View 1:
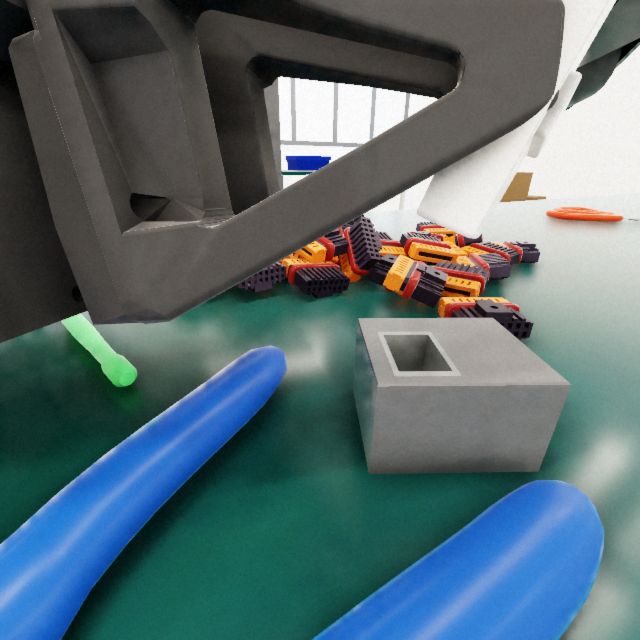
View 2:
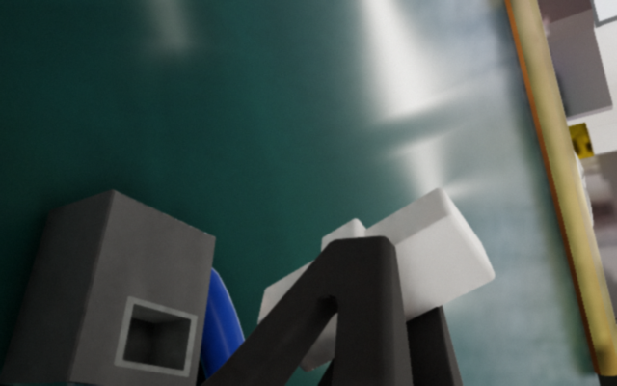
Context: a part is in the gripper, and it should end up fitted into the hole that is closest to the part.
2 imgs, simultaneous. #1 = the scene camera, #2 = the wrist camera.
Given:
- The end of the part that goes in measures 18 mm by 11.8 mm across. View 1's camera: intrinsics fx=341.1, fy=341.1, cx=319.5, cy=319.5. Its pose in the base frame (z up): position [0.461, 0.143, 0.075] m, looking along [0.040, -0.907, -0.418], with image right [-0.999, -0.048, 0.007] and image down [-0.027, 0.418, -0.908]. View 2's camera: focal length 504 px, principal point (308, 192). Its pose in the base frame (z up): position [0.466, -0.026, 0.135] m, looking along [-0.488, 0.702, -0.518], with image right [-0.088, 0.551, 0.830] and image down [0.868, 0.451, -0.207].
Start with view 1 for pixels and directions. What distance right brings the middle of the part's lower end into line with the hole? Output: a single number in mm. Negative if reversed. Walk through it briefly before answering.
Leading end at (448, 228), hole at (414, 351)
Gap along the axis ≈ 34.1 mm
Pushed straight in, it lands at (426, 365)
Its miss has a component of 13.5 px right
Scale that way ≈ 3.98 px/mm
Offset = 13.5 / 3.98 = 3.4 mm
Final answer: -3.4

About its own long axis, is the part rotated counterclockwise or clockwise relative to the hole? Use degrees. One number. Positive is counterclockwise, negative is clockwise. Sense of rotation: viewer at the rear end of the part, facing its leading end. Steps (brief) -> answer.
Across its leading end, its midline runs from (423, 217) to (475, 239)
Matched to the hole, that would run from (424, 217) to (472, 238)
So it's rolled about 31° clockwise
Final answer: -31

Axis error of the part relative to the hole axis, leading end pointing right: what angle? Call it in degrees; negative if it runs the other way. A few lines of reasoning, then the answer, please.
Leading end at (448, 228)
10 mm back along its center line: (474, 180)
If it were straight, that would be at (456, 176)
The difference has a component of 18.1 px right
At about 5.36 px/mm, that's 18.1 / 5.36 = 3.4 mm
Its rear end leans asin(3.4 / 10) = 20° that way, so its leading end points left
Final answer: -20

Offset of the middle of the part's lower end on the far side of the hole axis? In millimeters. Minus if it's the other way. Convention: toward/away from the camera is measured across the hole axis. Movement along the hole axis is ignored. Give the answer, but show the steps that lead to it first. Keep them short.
View 1: leading end at (448, 228), hole at (414, 351)
View 2: leading end at (283, 331), hole at (159, 338)
Let g be the gap along the axis, d the offset away from view 1's camera, and s the offset to the right in view 1
s ≈ 3.4 mm
In view 1 it looks 26.8 mm out along the axis: 0.88 g + 0.48 d - 0.01 s = 26.8
In view 2 it looks 27.6 mm out along the axis: 0.65 g - 0.63 d + 0.43 s = 27.6
Solving: g = 34.0 mm, d = -6.4 mm
Final answer: -6.4

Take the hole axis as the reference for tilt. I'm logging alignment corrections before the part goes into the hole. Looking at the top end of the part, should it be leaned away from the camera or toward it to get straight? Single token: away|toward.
toward

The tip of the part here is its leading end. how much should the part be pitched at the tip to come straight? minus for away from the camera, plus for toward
-7°

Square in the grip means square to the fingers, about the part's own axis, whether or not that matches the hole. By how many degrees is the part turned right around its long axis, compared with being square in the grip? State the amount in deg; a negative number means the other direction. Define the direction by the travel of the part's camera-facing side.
-16
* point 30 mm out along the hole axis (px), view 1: (430, 240)
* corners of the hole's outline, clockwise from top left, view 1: (383, 334), (428, 334), (452, 371), (398, 371)
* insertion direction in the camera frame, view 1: [-0.01, 0.91, 0.42]
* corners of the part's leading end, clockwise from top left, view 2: (262, 289), (308, 337), (304, 374), (254, 323)
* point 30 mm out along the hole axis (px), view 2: (249, 330)
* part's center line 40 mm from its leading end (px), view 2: (434, 249)
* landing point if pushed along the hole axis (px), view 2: (181, 339)

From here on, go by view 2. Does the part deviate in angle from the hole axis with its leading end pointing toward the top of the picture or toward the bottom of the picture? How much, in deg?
down, 20 degrees

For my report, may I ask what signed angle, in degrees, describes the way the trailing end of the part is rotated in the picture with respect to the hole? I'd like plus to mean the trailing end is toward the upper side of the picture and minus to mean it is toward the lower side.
+20°
